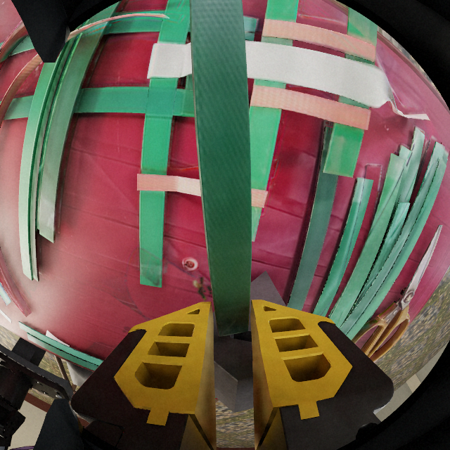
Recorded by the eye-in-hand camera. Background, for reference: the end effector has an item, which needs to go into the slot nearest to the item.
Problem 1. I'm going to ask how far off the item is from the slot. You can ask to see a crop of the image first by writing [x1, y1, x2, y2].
[130, 230, 300, 400]
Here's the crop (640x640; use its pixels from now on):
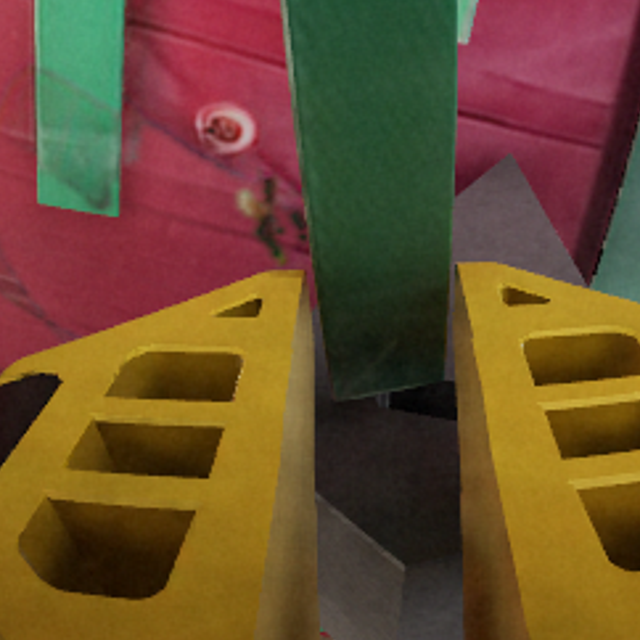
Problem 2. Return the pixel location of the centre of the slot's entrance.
[451, 400]
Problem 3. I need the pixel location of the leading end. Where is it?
[388, 390]
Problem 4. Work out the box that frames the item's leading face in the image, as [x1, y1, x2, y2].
[331, 376, 444, 402]
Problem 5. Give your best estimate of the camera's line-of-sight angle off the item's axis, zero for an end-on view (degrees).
34°
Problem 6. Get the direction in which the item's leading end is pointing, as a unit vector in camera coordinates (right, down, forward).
[0.07, 0.88, 0.47]
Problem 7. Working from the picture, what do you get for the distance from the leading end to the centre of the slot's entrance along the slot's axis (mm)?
7.0 mm
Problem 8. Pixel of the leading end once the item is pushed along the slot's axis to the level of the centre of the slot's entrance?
[386, 422]
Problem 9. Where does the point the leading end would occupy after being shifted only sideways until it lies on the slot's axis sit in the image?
[456, 367]
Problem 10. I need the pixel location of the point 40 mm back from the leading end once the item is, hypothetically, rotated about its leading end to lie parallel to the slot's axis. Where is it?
[398, 127]
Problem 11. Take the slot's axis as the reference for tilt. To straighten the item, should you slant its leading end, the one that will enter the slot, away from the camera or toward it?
toward
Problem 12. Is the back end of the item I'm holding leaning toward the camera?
Yes.
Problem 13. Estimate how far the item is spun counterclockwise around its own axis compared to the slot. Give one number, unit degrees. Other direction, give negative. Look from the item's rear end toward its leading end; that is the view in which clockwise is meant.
22
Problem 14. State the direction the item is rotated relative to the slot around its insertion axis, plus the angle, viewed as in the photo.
counterclockwise, 22°
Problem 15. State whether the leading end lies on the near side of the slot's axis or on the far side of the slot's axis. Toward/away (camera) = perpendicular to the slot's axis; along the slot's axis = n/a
Near side
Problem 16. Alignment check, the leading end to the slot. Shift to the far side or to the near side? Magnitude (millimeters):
Far side, 4.7 mm
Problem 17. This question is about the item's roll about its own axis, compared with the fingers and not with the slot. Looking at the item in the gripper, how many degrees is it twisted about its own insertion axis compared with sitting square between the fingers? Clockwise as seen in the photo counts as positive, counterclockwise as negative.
-7°
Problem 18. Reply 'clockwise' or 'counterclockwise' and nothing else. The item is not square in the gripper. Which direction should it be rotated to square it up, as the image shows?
clockwise
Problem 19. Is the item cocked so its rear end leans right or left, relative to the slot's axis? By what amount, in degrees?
Left, 4°
